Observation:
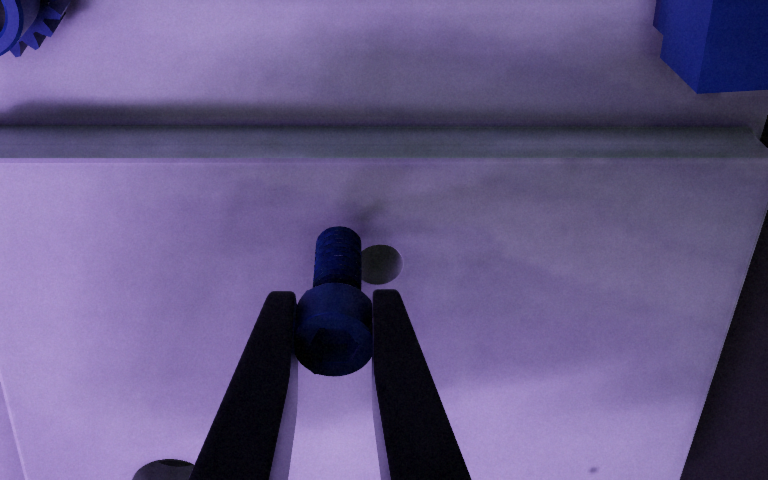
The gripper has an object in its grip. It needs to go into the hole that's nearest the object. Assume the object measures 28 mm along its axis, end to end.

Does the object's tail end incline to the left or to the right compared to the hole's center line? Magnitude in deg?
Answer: 4.3° left

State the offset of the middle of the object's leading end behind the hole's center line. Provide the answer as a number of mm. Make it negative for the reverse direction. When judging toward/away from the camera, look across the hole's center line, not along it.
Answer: -9.7

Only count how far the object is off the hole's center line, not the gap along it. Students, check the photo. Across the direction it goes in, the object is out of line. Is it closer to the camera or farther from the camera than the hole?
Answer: Closer

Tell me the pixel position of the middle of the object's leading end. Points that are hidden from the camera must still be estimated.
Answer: (338, 243)

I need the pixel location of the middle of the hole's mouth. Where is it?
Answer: (379, 265)

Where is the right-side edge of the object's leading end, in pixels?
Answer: (361, 241)

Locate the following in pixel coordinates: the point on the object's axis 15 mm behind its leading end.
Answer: (336, 292)

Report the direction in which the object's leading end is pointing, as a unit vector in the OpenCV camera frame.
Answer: [-0.01, -0.54, 0.84]

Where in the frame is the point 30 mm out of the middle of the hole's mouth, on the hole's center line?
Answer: (394, 368)

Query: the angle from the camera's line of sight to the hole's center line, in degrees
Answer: 34.4

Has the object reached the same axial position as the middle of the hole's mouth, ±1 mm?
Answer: No

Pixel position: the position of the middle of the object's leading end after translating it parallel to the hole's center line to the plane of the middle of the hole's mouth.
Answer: (337, 226)

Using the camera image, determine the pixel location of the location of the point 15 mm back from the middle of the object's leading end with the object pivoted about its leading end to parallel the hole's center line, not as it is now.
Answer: (342, 292)
